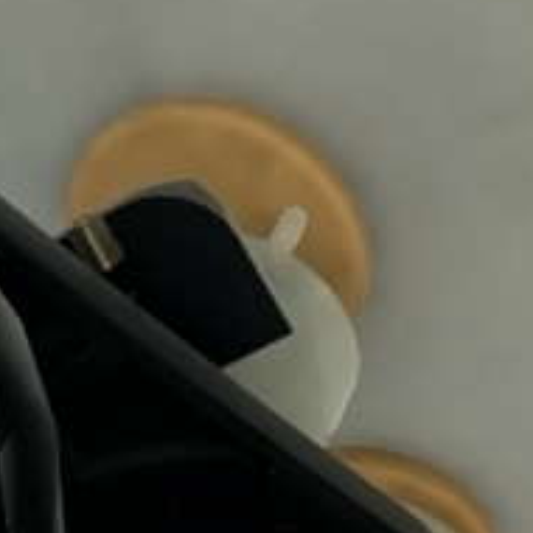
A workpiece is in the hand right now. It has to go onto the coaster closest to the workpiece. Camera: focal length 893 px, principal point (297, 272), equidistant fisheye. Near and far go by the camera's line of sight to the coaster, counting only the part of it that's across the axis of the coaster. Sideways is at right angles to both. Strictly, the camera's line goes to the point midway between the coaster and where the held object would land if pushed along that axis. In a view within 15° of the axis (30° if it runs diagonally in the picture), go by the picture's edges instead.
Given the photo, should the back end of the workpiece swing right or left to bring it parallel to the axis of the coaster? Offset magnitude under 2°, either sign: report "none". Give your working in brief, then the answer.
Leading end at (232, 339)
10 mm back along its center line: (216, 367)
If it were straight, that would be at (216, 368)
The difference has a component of 0.7 px left
At about 4.88 px/mm, that's 0.7 / 4.88 = 0.1 mm
Its back end leans asin(0.1 / 10) = 1° that way, so its leading end points right
So: none
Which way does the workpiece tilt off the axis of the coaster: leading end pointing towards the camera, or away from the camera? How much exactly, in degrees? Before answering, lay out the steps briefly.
Leading end at (232, 339)
10 mm back along its center line: (216, 367)
If it were straight, that would be at (216, 368)
The difference has a component of 1.0 px towards the camera
At about 3.45 px/mm, that's 1.0 / 3.45 = 0.3 mm
Its back end leans asin(0.3 / 10) = 2° that way, so its leading end points away from the camera
So: Away, 2°
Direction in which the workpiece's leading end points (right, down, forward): [0.28, -0.51, 0.82]
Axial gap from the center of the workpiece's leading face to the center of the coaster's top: 17.1 mm
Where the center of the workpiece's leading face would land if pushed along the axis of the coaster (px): (257, 295)
